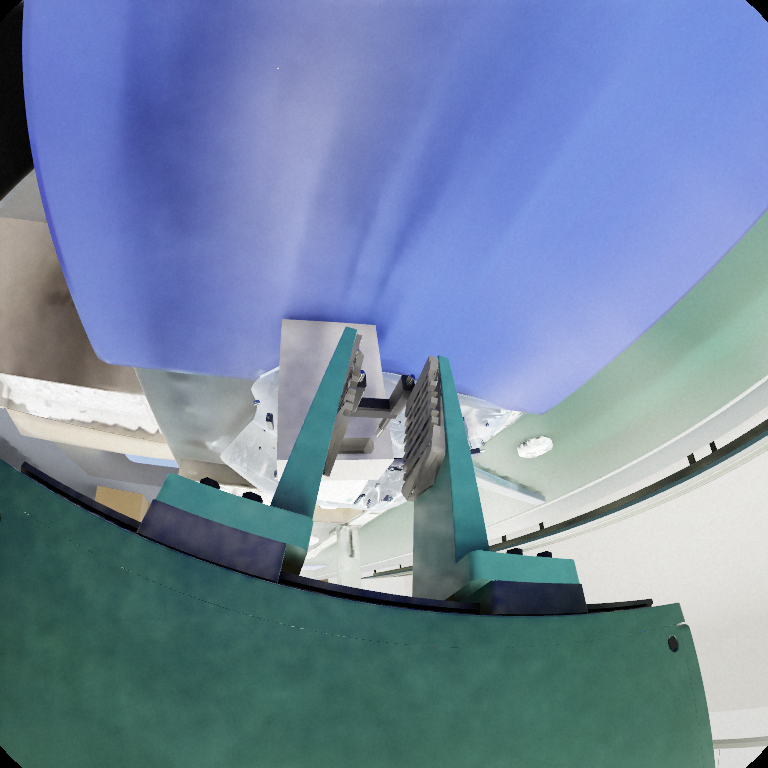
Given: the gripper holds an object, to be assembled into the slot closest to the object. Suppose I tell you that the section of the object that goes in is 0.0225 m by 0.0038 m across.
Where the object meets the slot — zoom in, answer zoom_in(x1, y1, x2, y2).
zoom_in(270, 330, 400, 460)
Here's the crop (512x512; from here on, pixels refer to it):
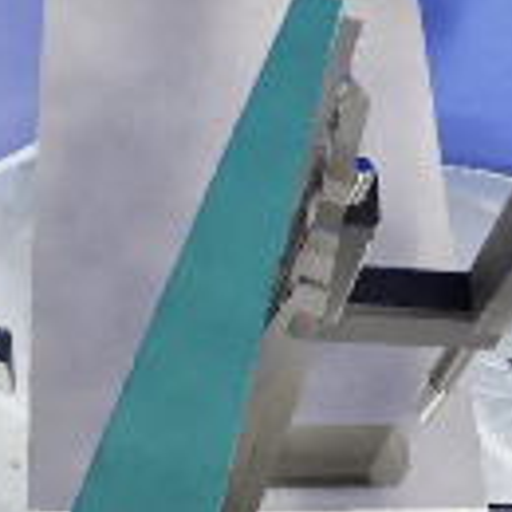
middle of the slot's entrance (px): [304, 455]
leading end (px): [348, 409]
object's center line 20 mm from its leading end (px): [387, 328]
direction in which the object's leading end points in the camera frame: [-0.27, 0.54, 0.80]
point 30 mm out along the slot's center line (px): [350, 351]
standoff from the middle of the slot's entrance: 16.4 mm
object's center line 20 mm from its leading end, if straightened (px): [384, 331]
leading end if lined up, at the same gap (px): [327, 403]
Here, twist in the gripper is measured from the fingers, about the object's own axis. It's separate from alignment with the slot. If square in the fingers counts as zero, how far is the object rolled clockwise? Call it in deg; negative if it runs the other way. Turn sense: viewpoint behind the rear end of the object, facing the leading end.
-14.2
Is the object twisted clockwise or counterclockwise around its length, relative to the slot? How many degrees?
2.0° clockwise
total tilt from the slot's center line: 1.5°
